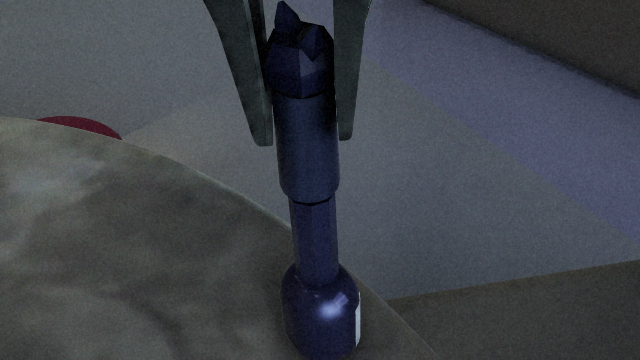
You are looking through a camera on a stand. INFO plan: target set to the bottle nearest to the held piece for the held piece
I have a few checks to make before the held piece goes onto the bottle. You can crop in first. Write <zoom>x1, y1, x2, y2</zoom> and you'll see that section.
<zoom>150, 0, 420, 270</zoom>
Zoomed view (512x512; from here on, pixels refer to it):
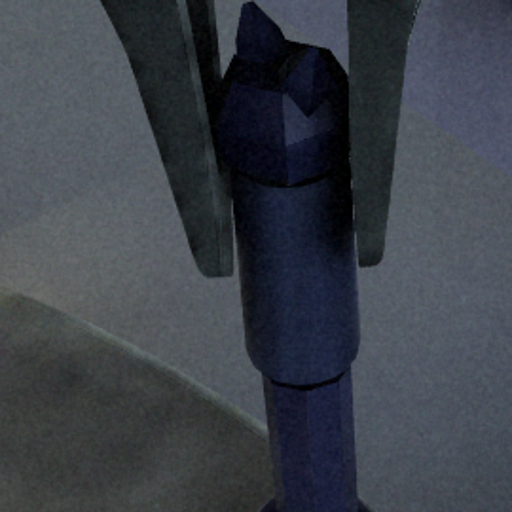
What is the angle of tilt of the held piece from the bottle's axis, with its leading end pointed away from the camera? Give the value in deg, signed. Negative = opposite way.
10
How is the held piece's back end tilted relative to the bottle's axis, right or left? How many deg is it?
0°
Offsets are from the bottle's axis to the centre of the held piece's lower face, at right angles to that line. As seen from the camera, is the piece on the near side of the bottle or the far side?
far
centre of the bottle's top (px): (305, 364)
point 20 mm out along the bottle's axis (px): (299, 266)
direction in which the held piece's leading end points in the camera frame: [0.04, 0.72, 0.69]
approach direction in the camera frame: [0.04, 0.83, 0.56]
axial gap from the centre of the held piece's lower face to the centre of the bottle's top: 2.2 mm
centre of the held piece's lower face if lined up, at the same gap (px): (305, 354)
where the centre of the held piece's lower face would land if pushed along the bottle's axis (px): (304, 353)
